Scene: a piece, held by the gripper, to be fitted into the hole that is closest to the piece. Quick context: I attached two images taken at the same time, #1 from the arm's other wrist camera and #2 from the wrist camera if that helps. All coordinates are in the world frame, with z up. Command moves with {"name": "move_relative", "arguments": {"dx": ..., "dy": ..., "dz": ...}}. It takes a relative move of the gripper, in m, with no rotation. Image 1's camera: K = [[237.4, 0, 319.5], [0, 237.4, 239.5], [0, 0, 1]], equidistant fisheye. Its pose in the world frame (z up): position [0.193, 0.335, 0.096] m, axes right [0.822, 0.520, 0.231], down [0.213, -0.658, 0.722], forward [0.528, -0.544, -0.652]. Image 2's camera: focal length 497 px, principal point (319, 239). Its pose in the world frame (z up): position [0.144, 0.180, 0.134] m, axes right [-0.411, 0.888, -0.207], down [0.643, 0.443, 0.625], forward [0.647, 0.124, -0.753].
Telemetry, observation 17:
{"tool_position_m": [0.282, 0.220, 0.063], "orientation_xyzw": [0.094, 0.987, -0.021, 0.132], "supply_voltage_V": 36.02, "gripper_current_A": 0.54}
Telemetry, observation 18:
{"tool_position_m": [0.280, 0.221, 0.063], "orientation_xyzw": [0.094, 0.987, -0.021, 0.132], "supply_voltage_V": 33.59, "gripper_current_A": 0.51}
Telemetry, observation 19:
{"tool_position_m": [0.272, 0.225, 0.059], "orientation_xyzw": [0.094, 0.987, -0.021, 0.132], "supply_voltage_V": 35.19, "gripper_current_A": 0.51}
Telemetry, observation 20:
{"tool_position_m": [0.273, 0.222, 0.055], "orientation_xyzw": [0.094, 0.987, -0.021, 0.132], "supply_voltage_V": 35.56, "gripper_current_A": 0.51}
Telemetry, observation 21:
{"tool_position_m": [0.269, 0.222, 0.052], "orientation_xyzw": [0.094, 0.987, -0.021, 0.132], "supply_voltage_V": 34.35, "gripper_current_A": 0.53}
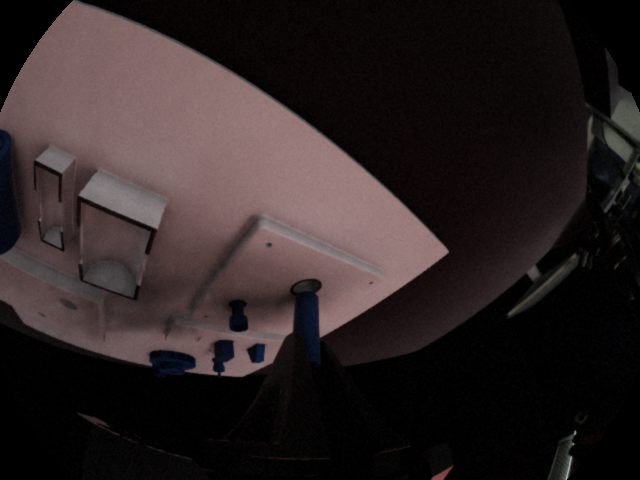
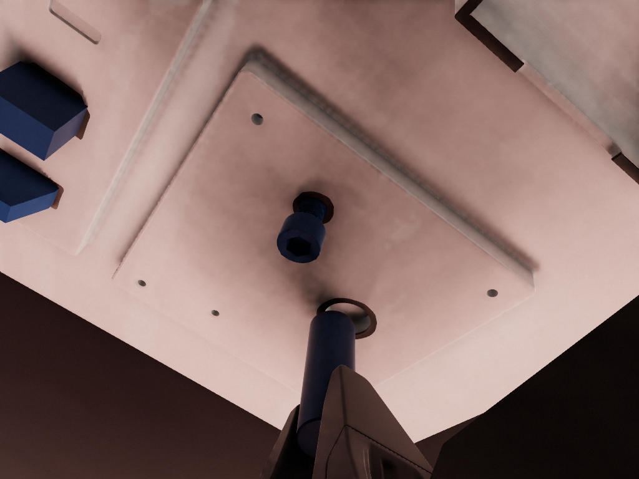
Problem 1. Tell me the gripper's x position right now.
0.269 m
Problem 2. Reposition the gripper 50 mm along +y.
{"name": "move_relative", "arguments": {"dx": 0.000, "dy": 0.050, "dz": 0.000}}
